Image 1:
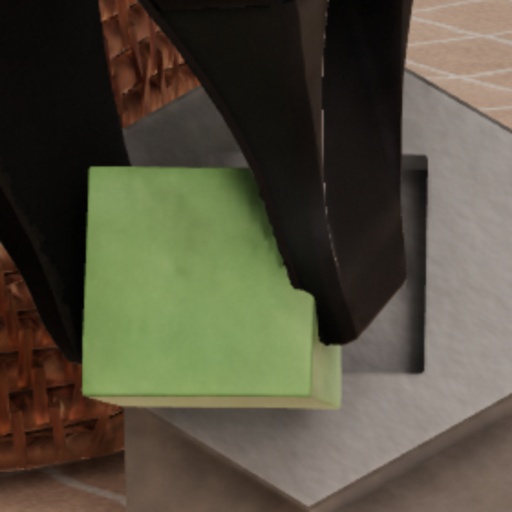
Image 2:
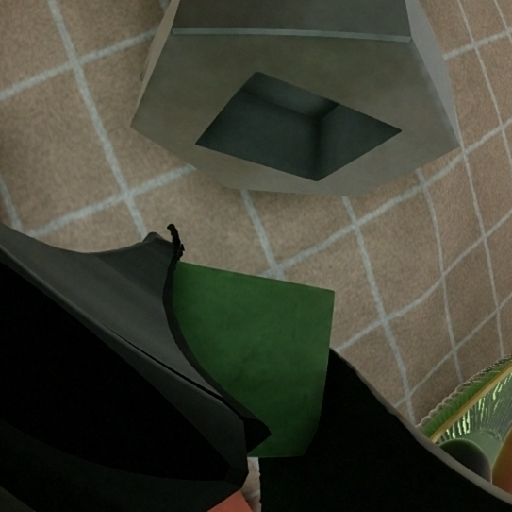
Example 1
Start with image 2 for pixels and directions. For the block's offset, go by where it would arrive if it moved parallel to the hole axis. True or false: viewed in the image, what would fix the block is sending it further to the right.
True
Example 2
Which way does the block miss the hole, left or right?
left
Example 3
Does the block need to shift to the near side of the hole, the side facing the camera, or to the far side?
near
